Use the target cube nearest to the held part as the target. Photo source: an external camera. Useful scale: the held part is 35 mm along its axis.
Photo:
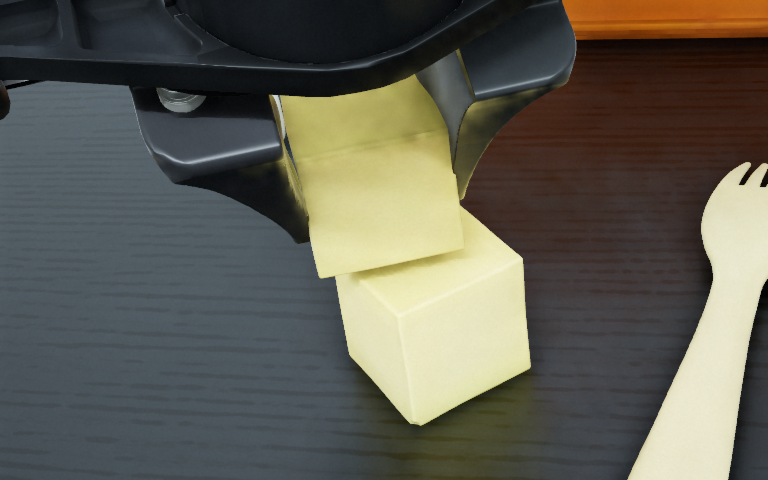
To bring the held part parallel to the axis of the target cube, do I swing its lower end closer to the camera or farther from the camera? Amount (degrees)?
5° closer

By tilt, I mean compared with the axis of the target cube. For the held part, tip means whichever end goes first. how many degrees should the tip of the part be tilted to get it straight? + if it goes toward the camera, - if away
+5°

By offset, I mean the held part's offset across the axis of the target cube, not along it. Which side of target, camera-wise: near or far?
Far.

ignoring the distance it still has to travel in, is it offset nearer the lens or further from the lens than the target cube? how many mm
further from the lens, 5.7 mm

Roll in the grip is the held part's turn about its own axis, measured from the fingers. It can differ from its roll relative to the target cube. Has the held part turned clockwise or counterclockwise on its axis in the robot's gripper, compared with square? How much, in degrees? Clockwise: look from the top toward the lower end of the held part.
2° clockwise

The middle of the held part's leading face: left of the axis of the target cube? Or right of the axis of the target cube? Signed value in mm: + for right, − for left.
-8.8

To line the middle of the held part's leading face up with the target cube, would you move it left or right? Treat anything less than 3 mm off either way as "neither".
right

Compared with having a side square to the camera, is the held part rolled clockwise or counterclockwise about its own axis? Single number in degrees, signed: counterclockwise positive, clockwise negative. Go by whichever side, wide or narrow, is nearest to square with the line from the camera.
4

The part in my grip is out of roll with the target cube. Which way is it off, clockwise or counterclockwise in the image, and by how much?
Clockwise, by 20°.

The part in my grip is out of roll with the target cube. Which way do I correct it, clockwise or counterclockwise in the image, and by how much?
Counterclockwise, by 20°.
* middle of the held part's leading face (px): (380, 219)
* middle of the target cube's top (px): (423, 250)
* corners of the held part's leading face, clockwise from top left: (301, 191), (436, 163), (466, 250), (319, 281)
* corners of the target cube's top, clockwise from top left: (327, 244), (447, 191), (524, 256), (397, 317)
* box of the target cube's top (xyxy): [327, 191, 524, 317]
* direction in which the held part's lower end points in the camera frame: [0.12, 0.74, 0.66]
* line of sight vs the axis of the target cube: 53°
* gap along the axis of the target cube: 6.8 mm
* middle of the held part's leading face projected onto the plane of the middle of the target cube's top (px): (384, 242)
